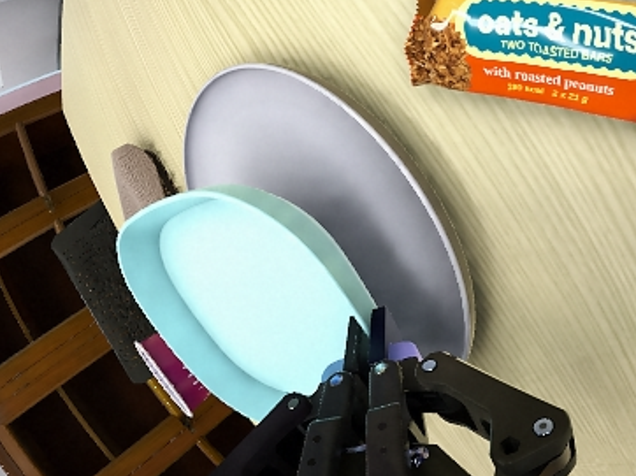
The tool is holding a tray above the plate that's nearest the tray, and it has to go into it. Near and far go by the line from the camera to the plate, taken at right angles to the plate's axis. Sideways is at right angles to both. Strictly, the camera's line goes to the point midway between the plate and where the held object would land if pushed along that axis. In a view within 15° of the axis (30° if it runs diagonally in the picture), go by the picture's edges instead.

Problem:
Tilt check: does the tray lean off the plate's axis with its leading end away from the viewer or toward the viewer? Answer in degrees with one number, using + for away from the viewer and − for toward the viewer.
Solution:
+12

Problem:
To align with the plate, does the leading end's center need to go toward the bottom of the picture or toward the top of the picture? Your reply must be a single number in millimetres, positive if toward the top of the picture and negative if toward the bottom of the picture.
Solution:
+17

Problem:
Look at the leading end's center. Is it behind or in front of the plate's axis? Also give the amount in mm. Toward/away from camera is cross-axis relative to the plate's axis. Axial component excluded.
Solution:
Unclear from this view: probably between 12 mm in front and 1 mm in front. I'd look again from closer, or from another side.

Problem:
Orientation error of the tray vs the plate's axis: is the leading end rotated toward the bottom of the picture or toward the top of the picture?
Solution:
up

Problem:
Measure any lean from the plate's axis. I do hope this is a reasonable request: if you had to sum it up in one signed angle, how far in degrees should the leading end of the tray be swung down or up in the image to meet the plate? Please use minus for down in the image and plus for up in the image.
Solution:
-11°

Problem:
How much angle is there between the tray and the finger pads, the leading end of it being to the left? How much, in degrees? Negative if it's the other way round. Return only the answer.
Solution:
-21

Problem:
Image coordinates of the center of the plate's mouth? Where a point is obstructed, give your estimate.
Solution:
[289, 263]

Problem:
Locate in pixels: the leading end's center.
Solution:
[268, 311]

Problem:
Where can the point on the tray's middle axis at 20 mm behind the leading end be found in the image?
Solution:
[251, 332]

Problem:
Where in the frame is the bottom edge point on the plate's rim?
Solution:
[404, 405]

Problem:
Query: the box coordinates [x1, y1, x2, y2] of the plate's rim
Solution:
[184, 69, 464, 404]

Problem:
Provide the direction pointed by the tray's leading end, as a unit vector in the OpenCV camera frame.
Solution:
[0.29, -0.46, 0.84]

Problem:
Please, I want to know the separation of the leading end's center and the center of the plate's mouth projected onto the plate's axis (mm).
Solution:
35

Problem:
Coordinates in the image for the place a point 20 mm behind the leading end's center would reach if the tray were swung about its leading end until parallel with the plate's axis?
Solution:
[245, 329]

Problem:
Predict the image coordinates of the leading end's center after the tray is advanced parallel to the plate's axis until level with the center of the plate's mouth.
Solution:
[306, 281]
